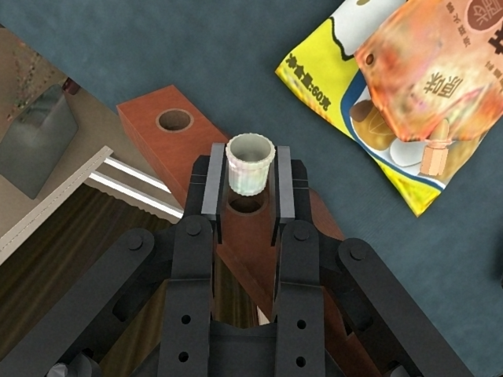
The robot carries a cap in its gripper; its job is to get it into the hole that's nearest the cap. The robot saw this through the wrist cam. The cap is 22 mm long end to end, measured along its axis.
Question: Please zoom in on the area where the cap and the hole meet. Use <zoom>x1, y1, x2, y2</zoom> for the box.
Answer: <zoom>190, 130, 300, 240</zoom>
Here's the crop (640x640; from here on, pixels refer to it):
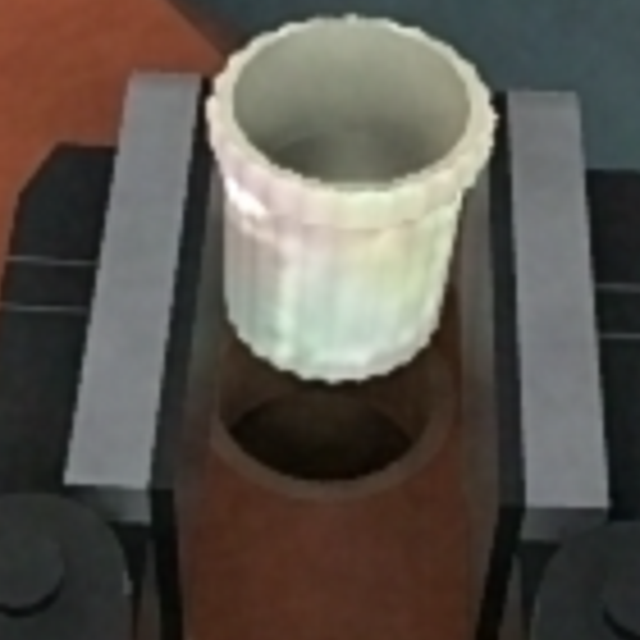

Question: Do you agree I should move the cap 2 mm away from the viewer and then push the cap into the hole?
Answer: Not yet. Swing the cap's rear end 4 deg toward the viewer, pivoting on its leading end. Then make that move, and slide it straight in.
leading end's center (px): [331, 313]
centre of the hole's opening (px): [323, 391]
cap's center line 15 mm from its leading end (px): [338, 172]
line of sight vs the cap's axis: 42 deg
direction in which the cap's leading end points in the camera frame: [-0.04, 0.66, 0.75]
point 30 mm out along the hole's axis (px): [336, 139]
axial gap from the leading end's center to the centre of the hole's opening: 12 mm
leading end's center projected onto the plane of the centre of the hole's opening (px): [326, 408]
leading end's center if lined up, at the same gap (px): [328, 296]
